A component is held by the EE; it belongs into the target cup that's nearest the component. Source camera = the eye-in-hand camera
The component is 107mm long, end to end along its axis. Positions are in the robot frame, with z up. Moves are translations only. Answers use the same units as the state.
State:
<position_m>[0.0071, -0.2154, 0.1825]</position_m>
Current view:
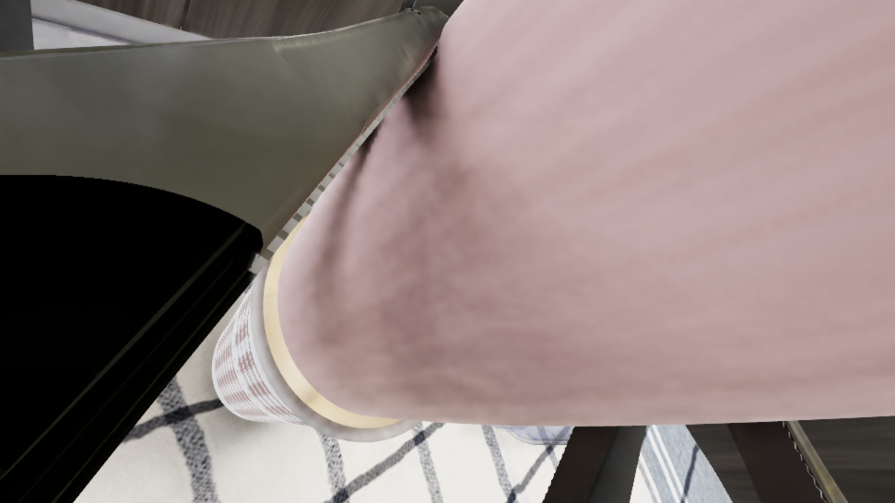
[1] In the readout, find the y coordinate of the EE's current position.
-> -0.2154
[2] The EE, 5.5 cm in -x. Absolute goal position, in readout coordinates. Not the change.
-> [-0.0479, -0.2154, 0.1825]
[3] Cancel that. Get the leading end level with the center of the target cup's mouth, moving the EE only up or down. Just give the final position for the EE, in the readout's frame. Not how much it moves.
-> [0.0071, -0.2154, 0.1745]
